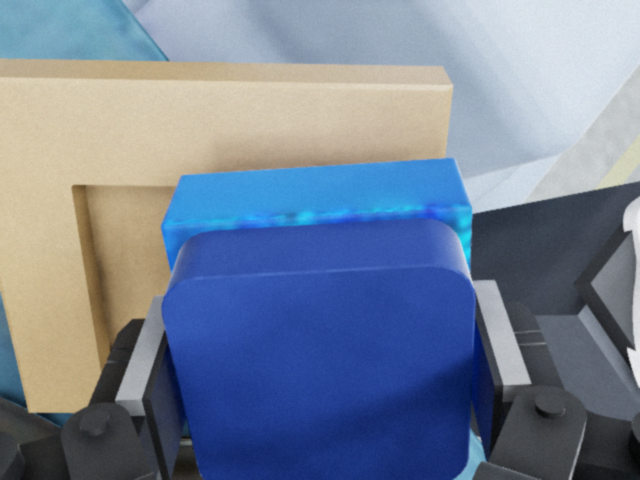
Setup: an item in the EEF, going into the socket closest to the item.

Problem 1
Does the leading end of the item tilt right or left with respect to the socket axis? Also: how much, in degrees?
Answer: right, 1°
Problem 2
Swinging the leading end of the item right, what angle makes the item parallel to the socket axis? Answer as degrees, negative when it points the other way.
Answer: -1
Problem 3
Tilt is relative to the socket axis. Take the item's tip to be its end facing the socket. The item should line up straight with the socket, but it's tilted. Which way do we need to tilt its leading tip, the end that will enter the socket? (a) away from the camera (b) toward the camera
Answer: a
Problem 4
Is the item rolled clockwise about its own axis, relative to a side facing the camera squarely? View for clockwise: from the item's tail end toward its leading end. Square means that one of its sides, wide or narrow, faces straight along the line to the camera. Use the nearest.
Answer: no
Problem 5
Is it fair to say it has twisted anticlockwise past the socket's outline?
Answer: Yes
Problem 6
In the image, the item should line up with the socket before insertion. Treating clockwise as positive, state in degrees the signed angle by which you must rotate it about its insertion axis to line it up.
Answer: +6°
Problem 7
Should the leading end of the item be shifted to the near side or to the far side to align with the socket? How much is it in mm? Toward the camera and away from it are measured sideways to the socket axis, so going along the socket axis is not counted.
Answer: far side, 23.7 mm
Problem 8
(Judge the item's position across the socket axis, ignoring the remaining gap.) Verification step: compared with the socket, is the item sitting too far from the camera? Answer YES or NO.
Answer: NO
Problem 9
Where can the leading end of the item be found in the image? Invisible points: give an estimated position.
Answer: [326, 278]
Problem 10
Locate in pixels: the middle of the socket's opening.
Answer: [206, 293]
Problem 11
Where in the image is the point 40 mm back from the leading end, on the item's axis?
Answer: [325, 389]
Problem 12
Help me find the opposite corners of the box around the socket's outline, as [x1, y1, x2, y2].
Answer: [70, 184, 326, 385]
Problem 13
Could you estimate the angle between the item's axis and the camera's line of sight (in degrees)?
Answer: 34°
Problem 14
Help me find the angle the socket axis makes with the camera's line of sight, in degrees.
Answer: 34°
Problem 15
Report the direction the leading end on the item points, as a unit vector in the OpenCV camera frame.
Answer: [0.01, -0.52, 0.86]
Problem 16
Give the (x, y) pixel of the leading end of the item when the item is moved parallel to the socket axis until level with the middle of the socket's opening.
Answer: [325, 234]
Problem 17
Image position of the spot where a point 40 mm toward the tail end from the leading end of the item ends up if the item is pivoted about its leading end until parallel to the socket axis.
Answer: [329, 384]
